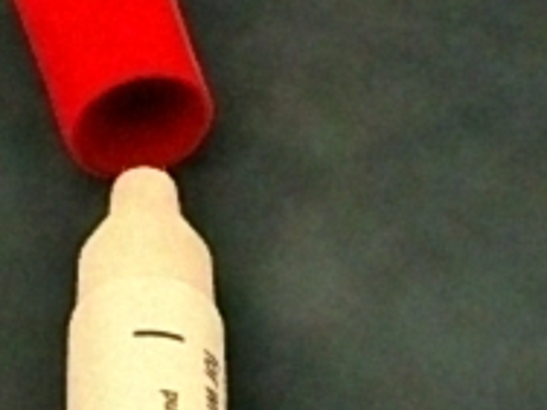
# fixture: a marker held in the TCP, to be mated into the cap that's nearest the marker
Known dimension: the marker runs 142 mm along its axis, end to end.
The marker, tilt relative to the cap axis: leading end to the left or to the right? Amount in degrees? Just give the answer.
Right, 11.7°

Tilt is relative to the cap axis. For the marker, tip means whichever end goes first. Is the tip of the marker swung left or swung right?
It's swung right.

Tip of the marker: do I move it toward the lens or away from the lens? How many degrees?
Toward the lens, 11.6°

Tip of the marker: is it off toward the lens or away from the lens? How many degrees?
Away from the lens, 11.6°

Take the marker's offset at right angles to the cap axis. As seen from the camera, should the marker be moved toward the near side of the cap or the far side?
near
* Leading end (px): x=143, y=154
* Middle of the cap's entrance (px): x=140, y=126
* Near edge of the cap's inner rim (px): x=125, y=82
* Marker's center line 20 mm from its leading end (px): x=145, y=287
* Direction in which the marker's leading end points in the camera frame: [-0.03, -0.78, 0.63]
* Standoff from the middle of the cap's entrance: 1.5 mm
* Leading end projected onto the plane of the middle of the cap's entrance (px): x=140, y=143
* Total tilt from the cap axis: 16.4°
